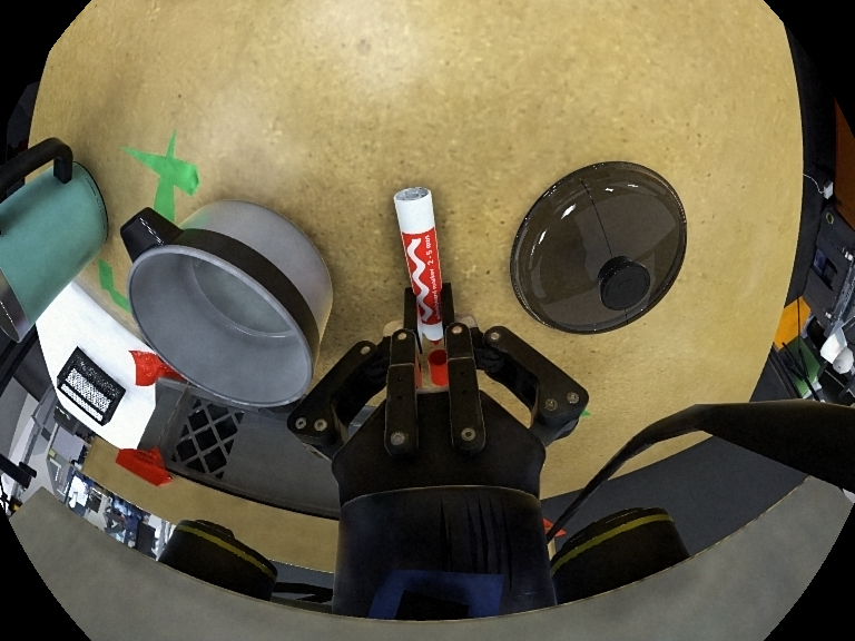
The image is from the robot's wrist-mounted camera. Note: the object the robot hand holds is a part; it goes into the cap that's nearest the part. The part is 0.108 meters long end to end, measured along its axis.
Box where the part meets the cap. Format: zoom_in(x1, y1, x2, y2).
zoom_in(370, 290, 490, 410)
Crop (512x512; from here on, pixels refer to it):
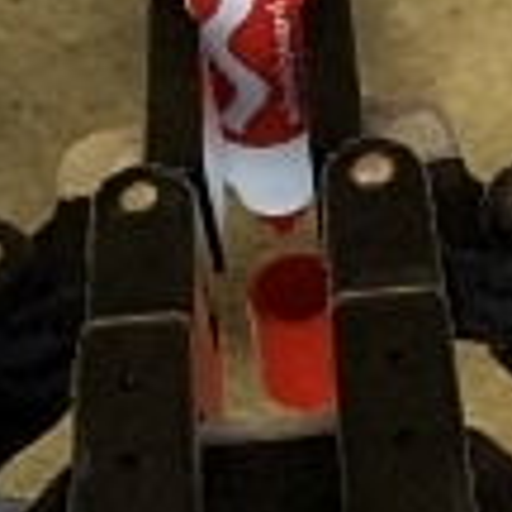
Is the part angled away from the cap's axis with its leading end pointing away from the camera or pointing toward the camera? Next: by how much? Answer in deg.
Away, 1°
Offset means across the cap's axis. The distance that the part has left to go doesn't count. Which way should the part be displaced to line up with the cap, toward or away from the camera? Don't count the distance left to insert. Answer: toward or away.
toward
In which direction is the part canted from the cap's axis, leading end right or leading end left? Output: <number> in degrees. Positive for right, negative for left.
0
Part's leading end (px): [284, 227]
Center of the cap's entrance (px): [295, 289]
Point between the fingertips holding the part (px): [254, 25]
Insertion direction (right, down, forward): [0.13, 0.72, 0.68]
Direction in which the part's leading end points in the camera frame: [0.13, 0.71, 0.70]
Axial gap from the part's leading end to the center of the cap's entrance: 12 mm
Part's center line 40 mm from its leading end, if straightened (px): [252, 36]
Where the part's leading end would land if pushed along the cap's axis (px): [292, 277]
